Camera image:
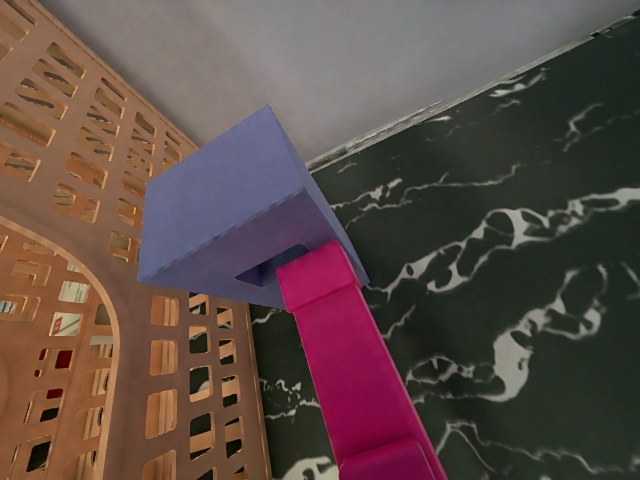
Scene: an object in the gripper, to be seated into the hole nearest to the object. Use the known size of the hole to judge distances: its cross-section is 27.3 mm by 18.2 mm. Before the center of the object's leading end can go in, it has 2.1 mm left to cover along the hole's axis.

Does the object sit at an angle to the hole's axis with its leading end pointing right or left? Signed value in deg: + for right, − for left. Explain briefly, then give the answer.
Leading end at [312, 259]
50 mm back along its center line: [373, 427]
If it were straight, that would be at [373, 428]
The difference has a component of 0.8 px right
At about 3.93 px/mm, that's 0.8 / 3.93 = 0.2 mm
Its tail end leans asin(0.2 / 50) = 0° that way
=> 0
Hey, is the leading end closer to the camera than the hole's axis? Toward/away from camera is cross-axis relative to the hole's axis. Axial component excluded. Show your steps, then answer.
Leading end at [312, 259], hole at [279, 267]
Gap along the axis ≈ 2.1 mm
Pushed straight in, it lands at [310, 255]
Its miss has a component of 2.4 px closer to the camera
Scale that way ≈ 1.17 px/mm
Offset = 2.4 / 1.17 = 2.1 mm
=> Yes
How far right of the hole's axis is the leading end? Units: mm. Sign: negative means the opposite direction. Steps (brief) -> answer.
Leading end at [312, 259], hole at [279, 267]
Gap along the axis ≈ 2.1 mm
Pushed straight in, it lands at [310, 255]
Its miss has a component of 33.7 px right
Scale that way ≈ 2.71 px/mm
Offset = 33.7 / 2.71 = 12.4 mm
=> 12.4
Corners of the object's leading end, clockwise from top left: [273, 268], [336, 237], [345, 252], [292, 278]
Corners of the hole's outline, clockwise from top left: [232, 278], [300, 242], [319, 259], [262, 287]
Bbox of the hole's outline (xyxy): [232, 242, 319, 287]
